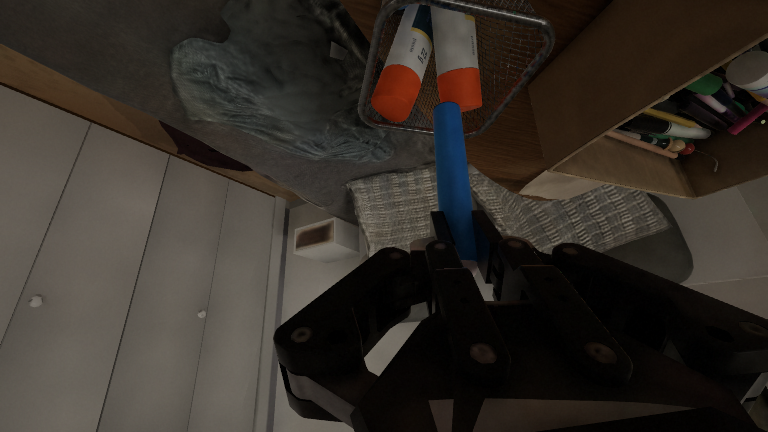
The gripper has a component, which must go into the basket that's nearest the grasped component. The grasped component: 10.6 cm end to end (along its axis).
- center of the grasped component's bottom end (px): (446, 111)
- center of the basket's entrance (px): (443, 86)
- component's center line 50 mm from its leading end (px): (452, 181)
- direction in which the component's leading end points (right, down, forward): [0.00, -0.92, 0.39]
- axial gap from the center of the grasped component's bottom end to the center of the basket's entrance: 12 mm
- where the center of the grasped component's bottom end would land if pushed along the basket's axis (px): (444, 96)
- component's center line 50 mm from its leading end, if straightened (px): (453, 182)
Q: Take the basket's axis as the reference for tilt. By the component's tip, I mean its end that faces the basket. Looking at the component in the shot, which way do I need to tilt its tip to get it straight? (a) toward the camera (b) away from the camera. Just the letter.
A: a
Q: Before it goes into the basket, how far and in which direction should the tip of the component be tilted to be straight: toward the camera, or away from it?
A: 2° toward the camera
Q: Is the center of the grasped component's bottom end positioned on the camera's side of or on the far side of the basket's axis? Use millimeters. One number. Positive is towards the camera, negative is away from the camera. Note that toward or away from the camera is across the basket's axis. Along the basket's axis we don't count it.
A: -9
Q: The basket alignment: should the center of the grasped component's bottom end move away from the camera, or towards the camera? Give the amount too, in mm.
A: towards, 9 mm
